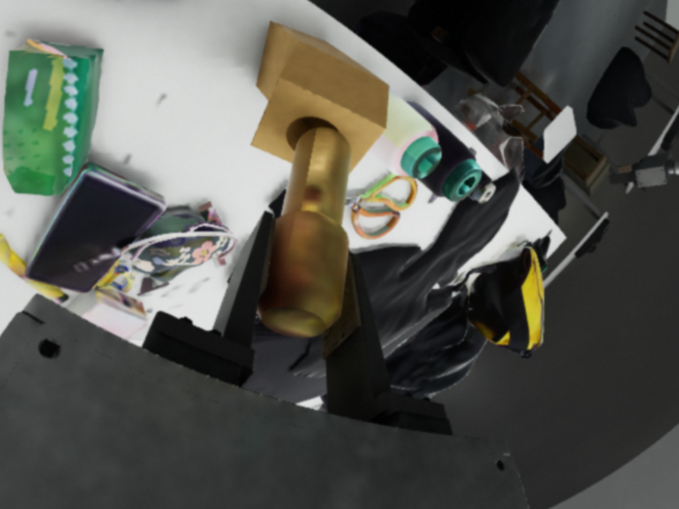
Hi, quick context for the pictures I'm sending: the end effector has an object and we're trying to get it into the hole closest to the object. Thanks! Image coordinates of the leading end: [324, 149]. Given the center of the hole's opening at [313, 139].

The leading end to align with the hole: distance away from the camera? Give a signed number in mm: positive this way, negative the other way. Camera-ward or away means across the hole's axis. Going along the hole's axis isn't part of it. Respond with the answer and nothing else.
-2.6
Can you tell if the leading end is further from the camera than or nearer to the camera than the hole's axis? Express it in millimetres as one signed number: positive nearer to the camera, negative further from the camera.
-2.6
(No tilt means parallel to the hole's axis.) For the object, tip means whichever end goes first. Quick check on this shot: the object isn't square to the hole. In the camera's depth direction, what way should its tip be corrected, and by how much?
Toward the camera, 9°
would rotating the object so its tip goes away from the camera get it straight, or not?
no
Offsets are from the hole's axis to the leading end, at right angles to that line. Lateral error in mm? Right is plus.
7.4 mm
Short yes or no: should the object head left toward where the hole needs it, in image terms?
Yes
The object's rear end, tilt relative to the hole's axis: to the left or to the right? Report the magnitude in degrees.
3° right
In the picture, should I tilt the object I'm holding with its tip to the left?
No
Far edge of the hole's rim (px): [308, 158]
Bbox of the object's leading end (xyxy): [297, 126, 351, 170]
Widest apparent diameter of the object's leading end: 54 px
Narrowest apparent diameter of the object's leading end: 44 px
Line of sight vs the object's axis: 35°
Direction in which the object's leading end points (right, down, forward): [0.13, -0.68, 0.72]
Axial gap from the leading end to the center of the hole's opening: 3.3 mm
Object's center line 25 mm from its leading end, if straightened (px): [315, 179]
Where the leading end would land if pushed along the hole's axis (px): [324, 145]
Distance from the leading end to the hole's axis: 7.9 mm
